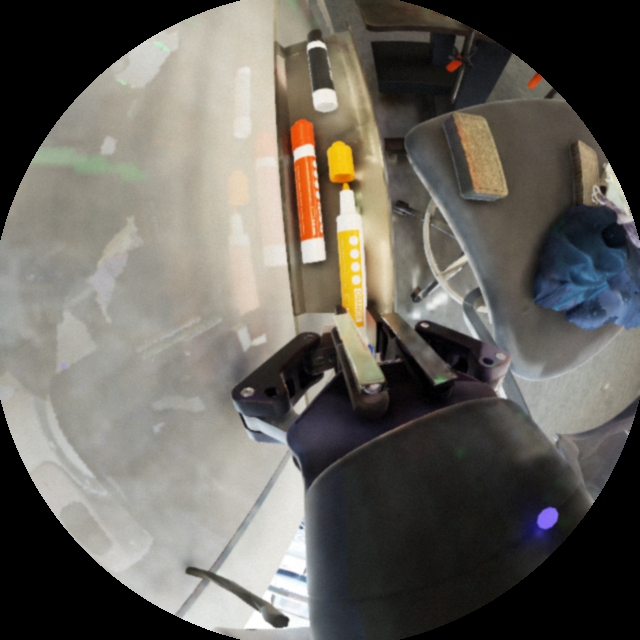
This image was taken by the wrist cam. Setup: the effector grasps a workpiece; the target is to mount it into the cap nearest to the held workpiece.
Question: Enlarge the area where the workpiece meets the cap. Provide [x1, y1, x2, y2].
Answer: [300, 130, 400, 230]
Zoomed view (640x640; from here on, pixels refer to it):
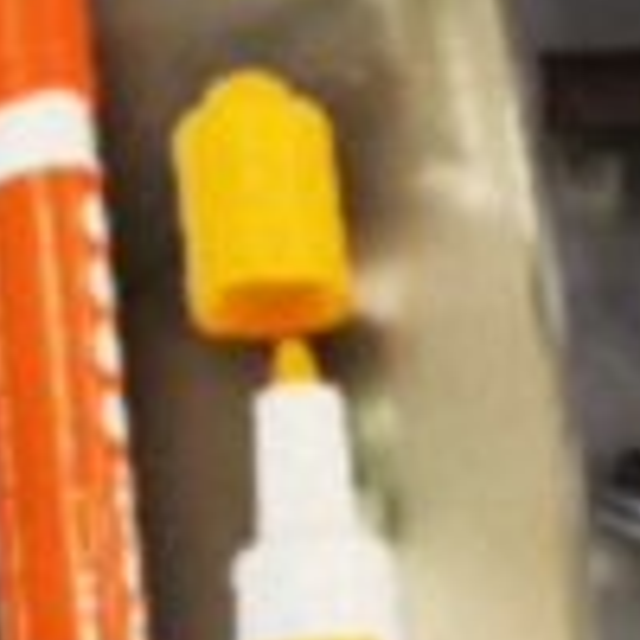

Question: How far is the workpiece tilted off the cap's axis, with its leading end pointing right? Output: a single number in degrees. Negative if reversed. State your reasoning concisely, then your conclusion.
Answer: Leading end at (291, 342)
30 mm back along its center line: (320, 598)
If it were straight, that would be at (320, 597)
The difference has a component of 0.4 px right
At about 9.41 px/mm, that's 0.4 / 9.41 = 0.0 mm
Its back end leans asin(0.0 / 30) = 0° that way
=> 0

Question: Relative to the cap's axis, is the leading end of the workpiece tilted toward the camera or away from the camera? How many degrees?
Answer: toward, 1°

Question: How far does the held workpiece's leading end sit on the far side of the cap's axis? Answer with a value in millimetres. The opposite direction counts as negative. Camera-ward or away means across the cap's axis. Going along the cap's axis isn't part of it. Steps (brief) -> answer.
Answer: Leading end at (291, 342), cap at (272, 310)
Gap along the axis ≈ 5.8 mm
Pushed straight in, it lands at (286, 297)
Its miss has a component of 11.1 px toward the camera
Scale that way ≈ 3.52 px/mm
Offset = 11.1 / 3.52 = 3.2 mm
=> -3.2
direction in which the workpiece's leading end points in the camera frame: [-0.09, -0.97, -0.21]
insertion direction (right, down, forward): [-0.08, -0.98, -0.19]
